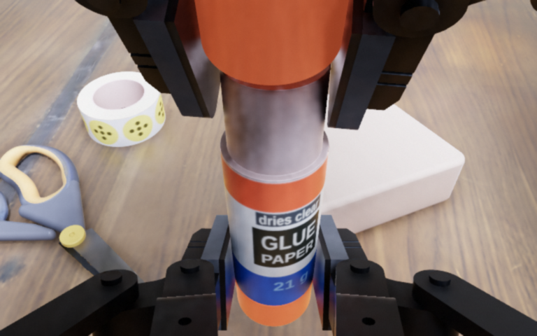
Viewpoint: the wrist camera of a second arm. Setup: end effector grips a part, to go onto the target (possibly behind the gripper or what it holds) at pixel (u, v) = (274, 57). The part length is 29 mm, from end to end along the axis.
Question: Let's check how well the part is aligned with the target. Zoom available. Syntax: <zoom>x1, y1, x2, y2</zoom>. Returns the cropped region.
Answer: <zoom>150, 0, 400, 250</zoom>
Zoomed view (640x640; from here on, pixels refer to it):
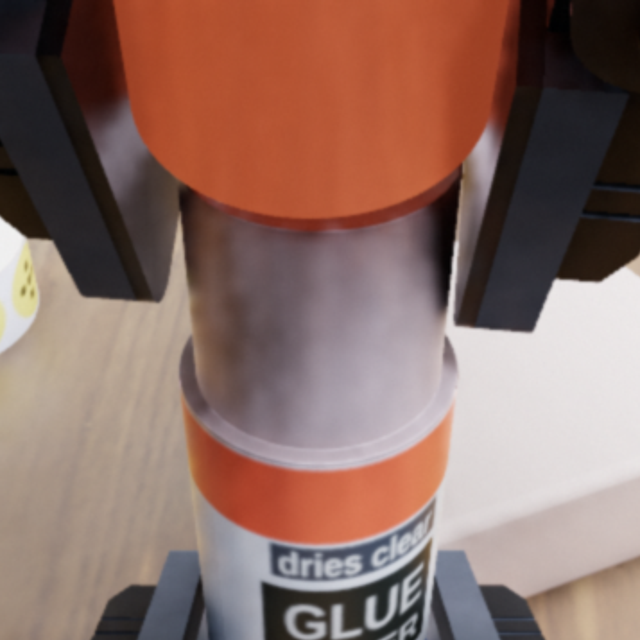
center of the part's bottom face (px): [310, 85]
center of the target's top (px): [319, 146]
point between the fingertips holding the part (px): [315, 184]
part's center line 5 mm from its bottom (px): [310, 29]
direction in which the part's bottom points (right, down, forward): [0.00, 0.53, 0.85]
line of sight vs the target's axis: 59°
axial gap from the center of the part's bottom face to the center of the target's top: 8 mm
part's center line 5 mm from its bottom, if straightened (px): [310, 20]
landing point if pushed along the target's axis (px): [311, 176]
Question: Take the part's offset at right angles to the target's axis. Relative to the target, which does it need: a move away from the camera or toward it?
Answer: away
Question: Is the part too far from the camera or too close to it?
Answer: Too close to the camera, by 4 mm.
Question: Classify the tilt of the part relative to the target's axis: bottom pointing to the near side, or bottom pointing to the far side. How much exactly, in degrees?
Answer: far side, 12°
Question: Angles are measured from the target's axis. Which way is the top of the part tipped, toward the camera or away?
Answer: toward
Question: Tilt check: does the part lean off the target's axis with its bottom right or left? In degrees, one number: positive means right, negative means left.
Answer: 0
